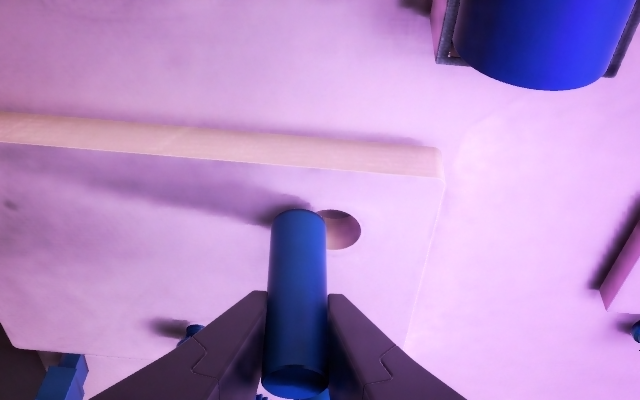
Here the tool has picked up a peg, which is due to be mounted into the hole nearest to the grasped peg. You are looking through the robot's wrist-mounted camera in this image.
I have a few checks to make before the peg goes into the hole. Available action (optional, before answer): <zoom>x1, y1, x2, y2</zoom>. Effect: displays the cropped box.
<zoom>100, 50, 450, 400</zoom>
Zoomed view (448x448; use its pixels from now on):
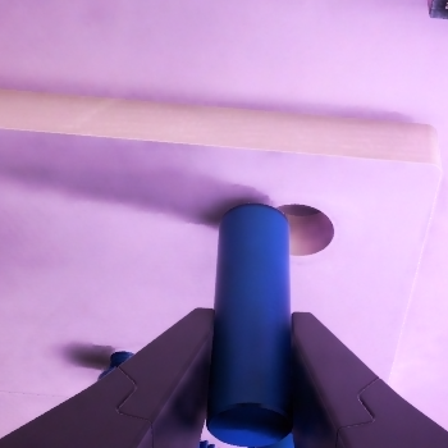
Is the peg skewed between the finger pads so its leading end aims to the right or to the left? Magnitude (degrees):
left, 1 degree
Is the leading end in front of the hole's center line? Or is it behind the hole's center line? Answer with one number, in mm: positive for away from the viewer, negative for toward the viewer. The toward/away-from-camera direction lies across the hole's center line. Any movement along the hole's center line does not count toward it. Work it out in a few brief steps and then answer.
Leading end at [254, 226], hole at [296, 231]
Gap along the axis ≈ 3.6 mm
Pushed straight in, it lands at [255, 214]
Its miss has a component of 12.0 px toward the viewer
Scale that way ≈ 3.03 px/mm
Offset = 12.0 / 3.03 = 4.0 mm
Final answer: -4.0
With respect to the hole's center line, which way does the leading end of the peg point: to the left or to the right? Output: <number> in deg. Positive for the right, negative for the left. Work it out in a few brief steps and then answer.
Leading end at [254, 226]
30 mm back along its center line: [251, 337]
If it were straight, that would be at [239, 334]
The difference has a component of 12.2 px to the right
At about 5.04 px/mm, that's 12.2 / 5.04 = 2.4 mm
Its tail end leans asin(2.4 / 30) = 5° that way, so its leading end points to the left
Final answer: -5
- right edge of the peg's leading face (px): [289, 227]
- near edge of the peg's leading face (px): [256, 201]
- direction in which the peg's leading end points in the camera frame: [-0.01, -0.71, 0.71]
